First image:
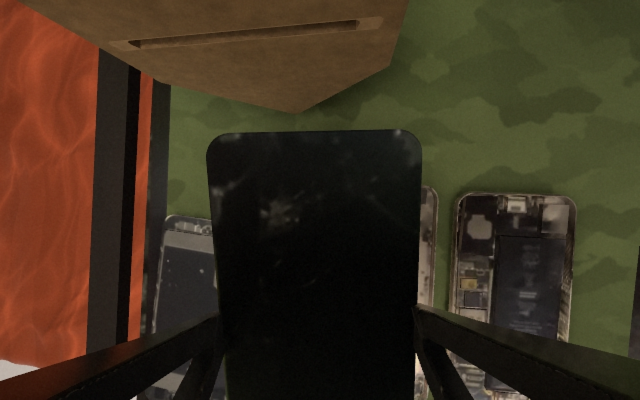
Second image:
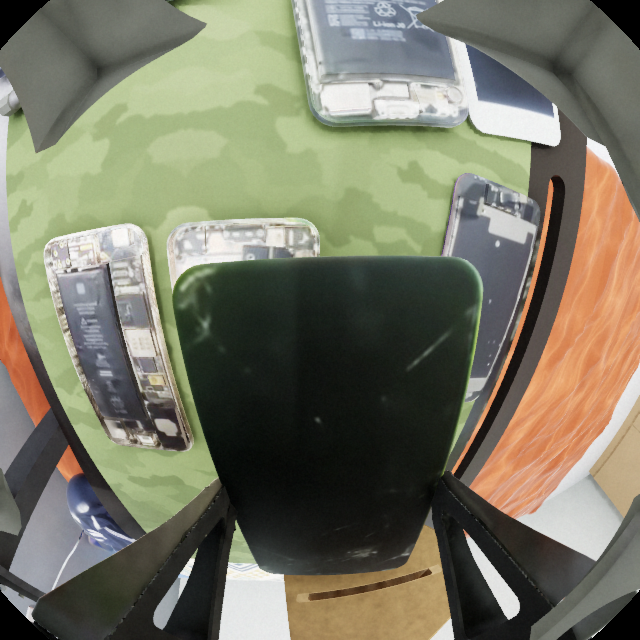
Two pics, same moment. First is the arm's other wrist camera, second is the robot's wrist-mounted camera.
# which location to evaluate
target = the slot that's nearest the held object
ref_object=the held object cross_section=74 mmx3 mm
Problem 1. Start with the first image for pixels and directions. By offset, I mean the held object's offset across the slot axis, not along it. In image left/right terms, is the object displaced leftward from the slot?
No

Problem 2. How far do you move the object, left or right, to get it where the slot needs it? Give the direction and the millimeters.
23.5 mm left

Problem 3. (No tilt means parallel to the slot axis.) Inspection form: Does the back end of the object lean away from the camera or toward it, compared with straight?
The back end leans 6° away from the camera.
